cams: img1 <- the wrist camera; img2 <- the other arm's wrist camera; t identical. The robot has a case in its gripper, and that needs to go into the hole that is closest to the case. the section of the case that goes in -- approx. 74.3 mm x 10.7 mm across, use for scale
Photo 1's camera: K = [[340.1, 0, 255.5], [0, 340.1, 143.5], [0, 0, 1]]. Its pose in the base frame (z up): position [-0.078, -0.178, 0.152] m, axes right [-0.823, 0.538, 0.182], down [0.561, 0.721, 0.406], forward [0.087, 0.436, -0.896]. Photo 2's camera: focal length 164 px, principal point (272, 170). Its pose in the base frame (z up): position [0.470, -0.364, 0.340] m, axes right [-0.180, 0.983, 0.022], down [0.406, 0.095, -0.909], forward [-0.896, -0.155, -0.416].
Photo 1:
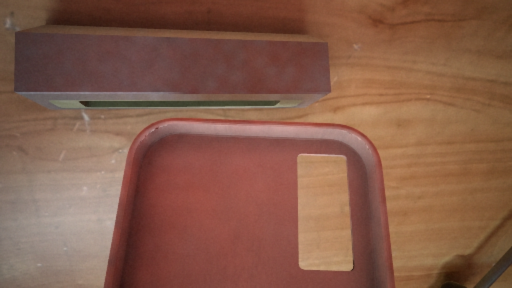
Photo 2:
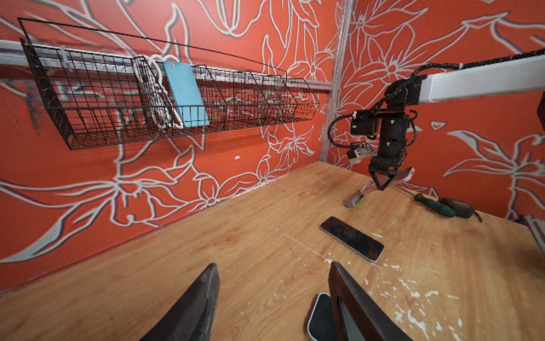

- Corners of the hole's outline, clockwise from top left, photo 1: (77, 101), (281, 100), (274, 106), (86, 107)
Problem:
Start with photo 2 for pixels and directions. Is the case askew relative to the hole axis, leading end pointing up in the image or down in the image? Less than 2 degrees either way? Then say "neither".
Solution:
Down
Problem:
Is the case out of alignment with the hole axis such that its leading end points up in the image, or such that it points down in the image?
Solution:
Down
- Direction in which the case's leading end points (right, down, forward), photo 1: [0.03, -0.93, 0.36]
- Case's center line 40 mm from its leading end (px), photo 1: (251, 258)
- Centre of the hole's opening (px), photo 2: (359, 199)
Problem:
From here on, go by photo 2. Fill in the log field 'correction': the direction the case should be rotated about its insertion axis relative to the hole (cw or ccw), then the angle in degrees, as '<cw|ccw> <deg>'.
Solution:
cw 10
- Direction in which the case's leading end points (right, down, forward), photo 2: [-0.41, 0.38, 0.83]
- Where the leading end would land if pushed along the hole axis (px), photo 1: (254, 84)
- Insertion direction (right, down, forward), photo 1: [-0.05, -1.00, 0.09]
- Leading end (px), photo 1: (256, 125)
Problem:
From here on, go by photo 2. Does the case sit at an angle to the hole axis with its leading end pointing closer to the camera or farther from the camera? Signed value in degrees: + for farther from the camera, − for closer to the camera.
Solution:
12
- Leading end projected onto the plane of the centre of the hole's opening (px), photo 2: (359, 189)
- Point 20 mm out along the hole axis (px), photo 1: (186, 154)
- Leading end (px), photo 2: (363, 188)
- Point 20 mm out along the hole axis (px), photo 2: (365, 198)
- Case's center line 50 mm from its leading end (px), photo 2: (376, 184)
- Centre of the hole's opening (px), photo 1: (185, 103)
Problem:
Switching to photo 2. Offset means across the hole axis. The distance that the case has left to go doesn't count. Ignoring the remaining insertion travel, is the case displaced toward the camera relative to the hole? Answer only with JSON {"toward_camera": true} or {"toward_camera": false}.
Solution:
{"toward_camera": false}
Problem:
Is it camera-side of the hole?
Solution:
No.
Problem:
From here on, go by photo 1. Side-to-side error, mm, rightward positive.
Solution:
24.3 mm
